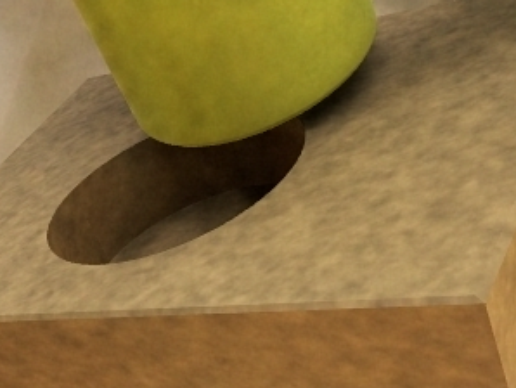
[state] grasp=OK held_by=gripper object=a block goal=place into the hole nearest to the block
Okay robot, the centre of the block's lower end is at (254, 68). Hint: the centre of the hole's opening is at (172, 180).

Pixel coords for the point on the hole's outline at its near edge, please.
(189, 241)

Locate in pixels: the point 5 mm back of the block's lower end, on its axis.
(241, 38)

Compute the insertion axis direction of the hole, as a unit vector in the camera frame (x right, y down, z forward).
[0.36, 0.72, 0.59]

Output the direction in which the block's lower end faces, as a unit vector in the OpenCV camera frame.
[0.37, 0.62, 0.69]

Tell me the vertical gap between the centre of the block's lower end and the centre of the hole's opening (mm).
5

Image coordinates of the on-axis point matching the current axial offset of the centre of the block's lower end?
(158, 150)

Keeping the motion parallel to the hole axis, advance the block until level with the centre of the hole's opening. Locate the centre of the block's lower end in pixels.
(265, 98)

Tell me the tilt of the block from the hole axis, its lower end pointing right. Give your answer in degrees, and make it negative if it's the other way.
2

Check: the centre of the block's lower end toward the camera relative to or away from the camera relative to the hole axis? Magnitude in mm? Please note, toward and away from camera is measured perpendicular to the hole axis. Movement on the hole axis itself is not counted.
14 mm away

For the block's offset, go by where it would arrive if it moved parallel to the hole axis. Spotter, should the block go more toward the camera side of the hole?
Yes

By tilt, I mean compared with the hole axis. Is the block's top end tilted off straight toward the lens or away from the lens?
Toward the lens, 7 degrees.

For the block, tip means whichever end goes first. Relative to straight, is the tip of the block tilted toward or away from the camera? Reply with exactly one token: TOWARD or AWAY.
AWAY
